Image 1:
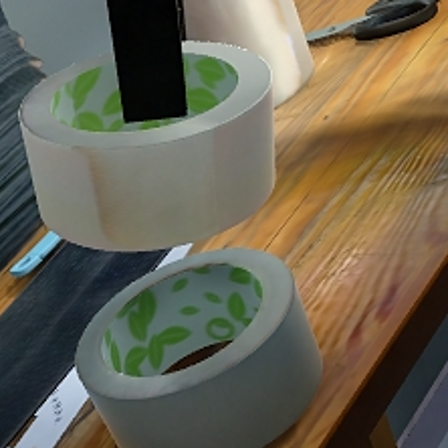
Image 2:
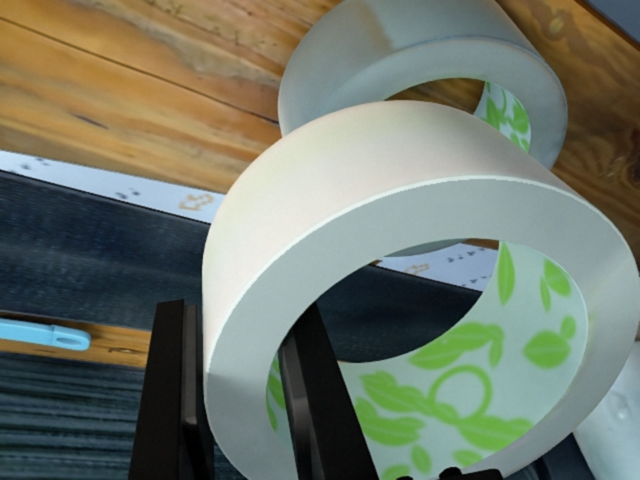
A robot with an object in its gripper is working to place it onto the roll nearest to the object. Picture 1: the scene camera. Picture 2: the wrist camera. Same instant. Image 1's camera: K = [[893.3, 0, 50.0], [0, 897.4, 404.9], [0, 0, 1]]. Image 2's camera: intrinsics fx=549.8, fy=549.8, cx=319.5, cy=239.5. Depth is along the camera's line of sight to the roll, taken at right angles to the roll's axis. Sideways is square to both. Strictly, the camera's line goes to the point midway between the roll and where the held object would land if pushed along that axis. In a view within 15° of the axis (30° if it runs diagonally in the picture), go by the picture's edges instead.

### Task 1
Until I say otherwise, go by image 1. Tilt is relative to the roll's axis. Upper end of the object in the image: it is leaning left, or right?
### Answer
right
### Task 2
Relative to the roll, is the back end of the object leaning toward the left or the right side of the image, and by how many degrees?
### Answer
Toward the right side, 16 degrees
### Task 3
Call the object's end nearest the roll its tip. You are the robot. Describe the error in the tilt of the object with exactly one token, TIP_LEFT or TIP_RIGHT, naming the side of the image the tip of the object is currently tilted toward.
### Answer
TIP_LEFT
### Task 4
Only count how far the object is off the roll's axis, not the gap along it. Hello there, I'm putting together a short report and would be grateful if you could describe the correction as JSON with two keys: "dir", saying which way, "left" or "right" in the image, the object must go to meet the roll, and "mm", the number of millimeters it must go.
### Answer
{"dir": "left", "mm": 14.6}
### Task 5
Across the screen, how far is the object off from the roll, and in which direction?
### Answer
14.6 mm to the right
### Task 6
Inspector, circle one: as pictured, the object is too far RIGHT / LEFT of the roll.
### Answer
Right
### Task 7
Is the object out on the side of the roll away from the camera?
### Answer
Yes
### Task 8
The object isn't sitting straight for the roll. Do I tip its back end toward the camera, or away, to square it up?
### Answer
Away
